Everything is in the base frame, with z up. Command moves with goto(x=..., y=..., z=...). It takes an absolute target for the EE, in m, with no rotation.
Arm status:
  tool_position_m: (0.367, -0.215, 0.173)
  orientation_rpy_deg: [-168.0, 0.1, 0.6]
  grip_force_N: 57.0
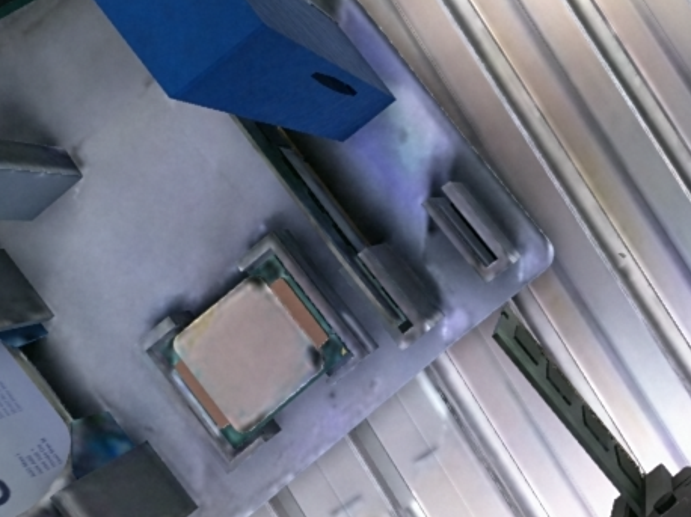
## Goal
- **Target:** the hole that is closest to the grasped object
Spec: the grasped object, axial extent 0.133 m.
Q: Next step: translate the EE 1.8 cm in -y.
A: goto(x=0.367, y=-0.233, z=0.173)
